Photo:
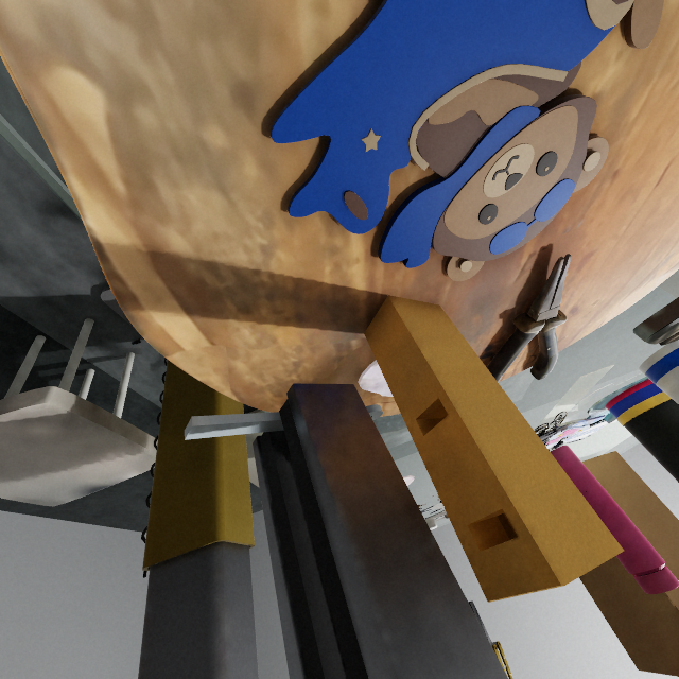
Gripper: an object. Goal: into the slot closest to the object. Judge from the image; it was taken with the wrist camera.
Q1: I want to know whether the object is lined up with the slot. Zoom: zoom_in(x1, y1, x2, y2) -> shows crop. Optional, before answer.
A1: zoom_in(350, 350, 480, 480)
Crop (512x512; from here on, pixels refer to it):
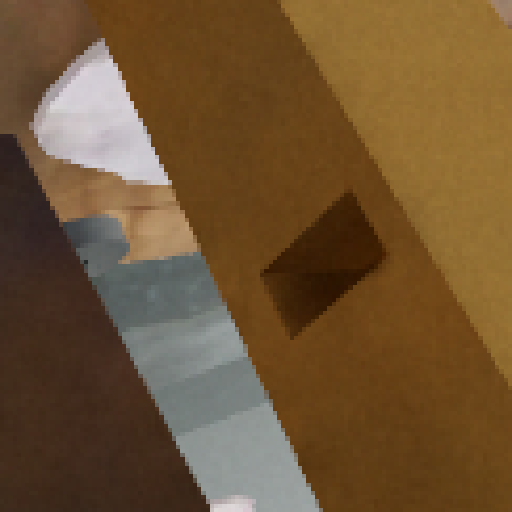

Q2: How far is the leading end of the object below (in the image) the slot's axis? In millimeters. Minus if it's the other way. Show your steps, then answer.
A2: Leading end at (111, 252), slot at (320, 265)
Gap along the axis ≈ 26.5 mm
Pushed straight in, it lands at (313, 244)
Its miss has a component of 21.2 px up in the image
Scale that way ≈ 9.72 px/mm
Offset = 21.2 / 9.72 = 2.2 mm
Answer: -2.2
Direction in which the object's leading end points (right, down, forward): [0.79, 0.10, 0.60]
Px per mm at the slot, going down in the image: 9.8
